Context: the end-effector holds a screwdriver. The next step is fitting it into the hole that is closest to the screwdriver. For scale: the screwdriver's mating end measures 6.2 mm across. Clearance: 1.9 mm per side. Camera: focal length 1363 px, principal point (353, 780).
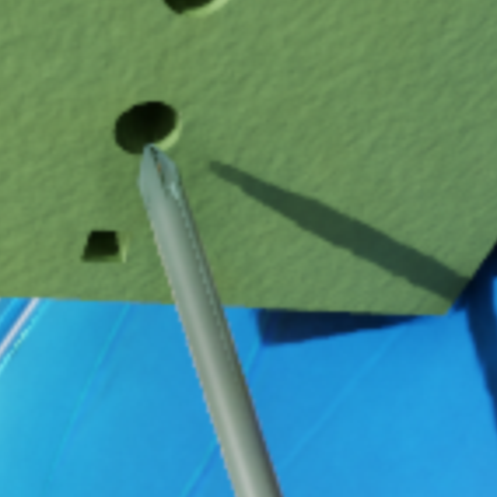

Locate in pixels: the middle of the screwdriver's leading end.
(149, 146)
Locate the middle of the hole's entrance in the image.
(148, 129)
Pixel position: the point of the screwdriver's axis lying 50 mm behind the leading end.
(249, 462)
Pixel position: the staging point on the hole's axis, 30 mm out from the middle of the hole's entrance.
(198, 303)
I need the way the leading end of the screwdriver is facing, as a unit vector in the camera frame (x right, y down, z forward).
[-0.30, -0.94, 0.18]
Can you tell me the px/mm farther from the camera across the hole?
5.3
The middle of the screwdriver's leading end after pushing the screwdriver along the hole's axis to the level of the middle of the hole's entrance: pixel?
(144, 130)
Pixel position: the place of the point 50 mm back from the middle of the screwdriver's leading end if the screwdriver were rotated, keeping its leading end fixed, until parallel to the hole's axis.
(236, 448)
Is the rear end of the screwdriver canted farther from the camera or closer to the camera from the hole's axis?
farther
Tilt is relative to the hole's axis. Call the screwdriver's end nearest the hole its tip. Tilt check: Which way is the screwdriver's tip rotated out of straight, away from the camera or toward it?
The tip is rotated 6° toward the camera.
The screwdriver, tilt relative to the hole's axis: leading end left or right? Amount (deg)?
left, 1°
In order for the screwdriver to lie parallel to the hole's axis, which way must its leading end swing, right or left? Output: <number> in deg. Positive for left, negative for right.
-1
